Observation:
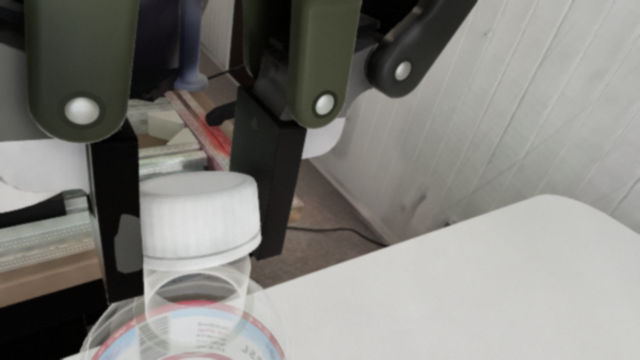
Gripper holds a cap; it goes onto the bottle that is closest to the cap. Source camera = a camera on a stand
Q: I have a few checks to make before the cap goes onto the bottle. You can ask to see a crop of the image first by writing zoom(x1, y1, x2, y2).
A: zoom(80, 70, 370, 360)
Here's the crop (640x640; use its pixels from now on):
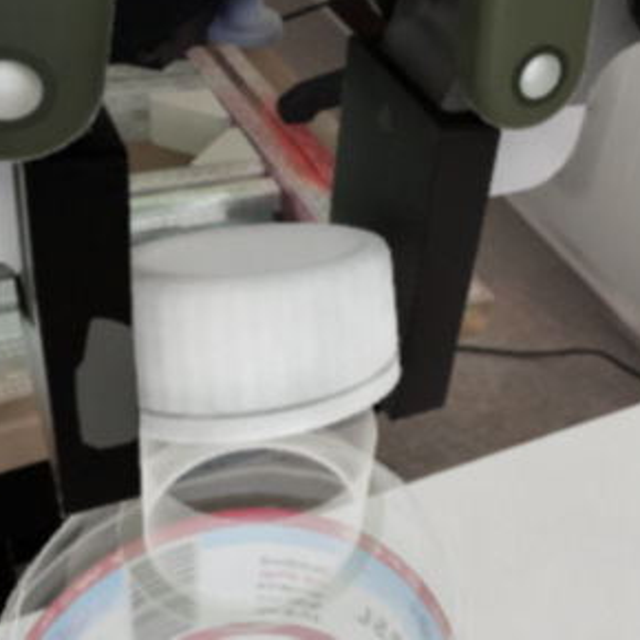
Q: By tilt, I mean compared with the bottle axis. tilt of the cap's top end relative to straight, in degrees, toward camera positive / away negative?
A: -23°
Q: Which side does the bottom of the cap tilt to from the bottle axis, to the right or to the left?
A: Right
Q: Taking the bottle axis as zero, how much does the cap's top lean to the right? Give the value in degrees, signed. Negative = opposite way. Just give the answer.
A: -9
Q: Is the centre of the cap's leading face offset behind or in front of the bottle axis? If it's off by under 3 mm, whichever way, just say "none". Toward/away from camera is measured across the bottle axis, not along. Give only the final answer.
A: none
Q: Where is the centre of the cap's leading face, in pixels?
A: (262, 382)
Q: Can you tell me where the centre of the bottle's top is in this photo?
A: (257, 506)
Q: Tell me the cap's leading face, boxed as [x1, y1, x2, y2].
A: [113, 336, 399, 443]
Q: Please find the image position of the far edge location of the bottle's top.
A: (263, 412)
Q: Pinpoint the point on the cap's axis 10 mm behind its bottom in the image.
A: (252, 289)
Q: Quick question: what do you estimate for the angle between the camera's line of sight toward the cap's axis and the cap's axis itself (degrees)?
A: 69°
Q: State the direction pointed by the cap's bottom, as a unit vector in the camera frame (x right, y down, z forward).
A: [0.03, 0.97, 0.23]
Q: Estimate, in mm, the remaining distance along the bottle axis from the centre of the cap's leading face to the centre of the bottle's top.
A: 20.7 mm
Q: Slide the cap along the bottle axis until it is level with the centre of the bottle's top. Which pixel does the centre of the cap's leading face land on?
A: (254, 510)
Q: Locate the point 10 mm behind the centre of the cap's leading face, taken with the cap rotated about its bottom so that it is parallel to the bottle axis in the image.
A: (266, 307)
